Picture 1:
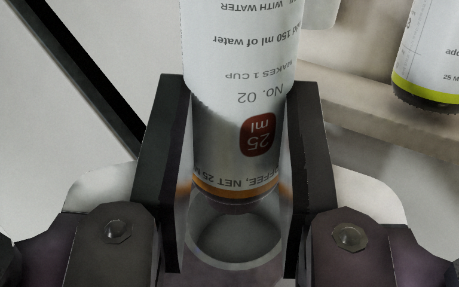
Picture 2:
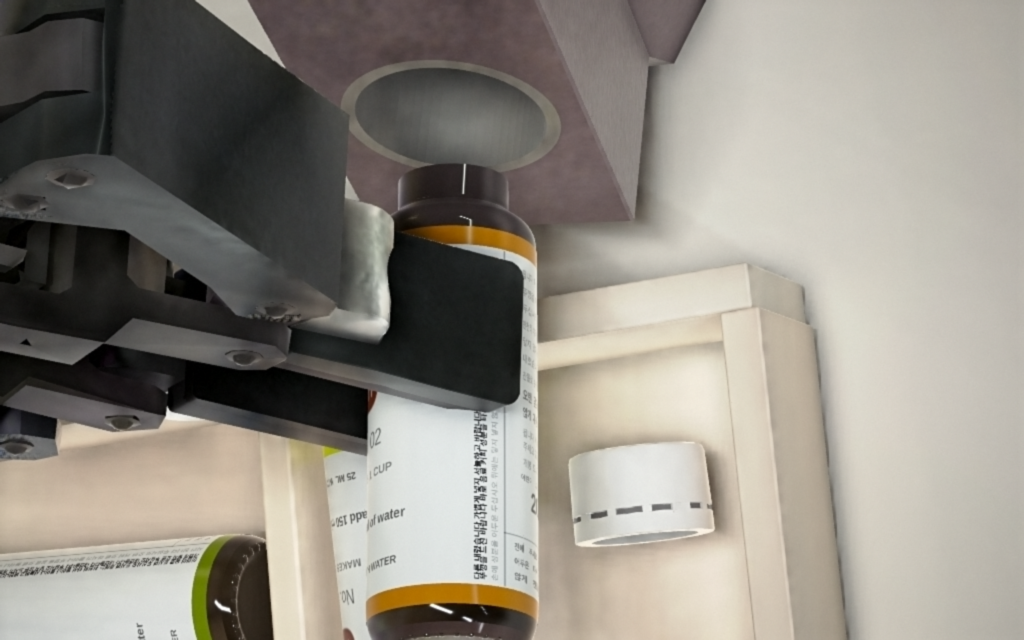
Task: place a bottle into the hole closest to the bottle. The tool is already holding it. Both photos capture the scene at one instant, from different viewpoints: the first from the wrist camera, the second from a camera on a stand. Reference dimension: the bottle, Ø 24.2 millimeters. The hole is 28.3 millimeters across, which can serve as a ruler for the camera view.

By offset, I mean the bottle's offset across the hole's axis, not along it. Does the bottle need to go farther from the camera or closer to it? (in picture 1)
Closer to the camera, by 1.7 mm.
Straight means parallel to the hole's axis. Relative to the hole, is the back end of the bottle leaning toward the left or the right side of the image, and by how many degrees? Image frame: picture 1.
Toward the right side, 5 degrees
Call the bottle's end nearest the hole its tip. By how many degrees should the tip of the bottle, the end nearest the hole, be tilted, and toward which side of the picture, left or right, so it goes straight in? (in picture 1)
5° to the right
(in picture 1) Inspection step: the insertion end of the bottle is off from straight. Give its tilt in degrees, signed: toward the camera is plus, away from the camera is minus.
9°
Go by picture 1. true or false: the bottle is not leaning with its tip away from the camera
true
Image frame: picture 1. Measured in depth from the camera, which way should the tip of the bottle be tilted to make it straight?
Away from the camera
